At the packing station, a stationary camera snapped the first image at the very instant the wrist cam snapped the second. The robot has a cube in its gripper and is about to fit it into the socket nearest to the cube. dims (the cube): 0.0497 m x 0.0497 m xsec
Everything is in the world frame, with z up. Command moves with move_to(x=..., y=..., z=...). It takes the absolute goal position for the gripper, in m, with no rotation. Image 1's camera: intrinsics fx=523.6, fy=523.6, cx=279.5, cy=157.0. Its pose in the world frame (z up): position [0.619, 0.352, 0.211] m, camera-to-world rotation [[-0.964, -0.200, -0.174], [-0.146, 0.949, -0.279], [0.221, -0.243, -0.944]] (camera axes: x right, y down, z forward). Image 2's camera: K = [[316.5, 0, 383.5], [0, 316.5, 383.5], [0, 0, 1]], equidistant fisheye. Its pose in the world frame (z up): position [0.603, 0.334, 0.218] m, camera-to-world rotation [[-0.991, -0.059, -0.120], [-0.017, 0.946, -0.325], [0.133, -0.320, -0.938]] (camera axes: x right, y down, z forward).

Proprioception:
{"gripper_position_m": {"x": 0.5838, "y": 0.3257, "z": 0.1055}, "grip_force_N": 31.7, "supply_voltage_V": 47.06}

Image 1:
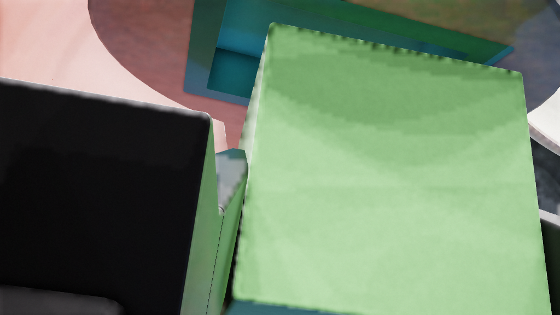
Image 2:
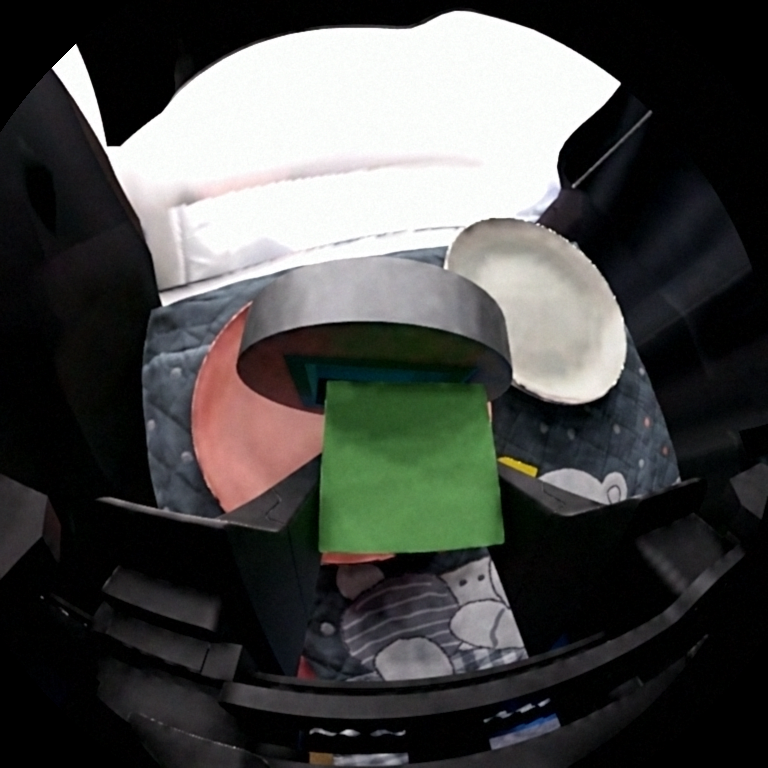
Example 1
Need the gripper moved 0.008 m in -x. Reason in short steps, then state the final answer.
Now at {"x": 0.5838, "y": 0.3257, "z": 0.1055}
Move by {"x": -0.0080, "y": 0.0000, "z": 0.0000}
x: 0.5838 - 0.0080 = 0.5758
y: 0.3257 + 0.0000 = 0.3257
z: 0.1055 + 0.0000 = 0.1055
=> move_to(x=0.5758, y=0.3257, z=0.1055)
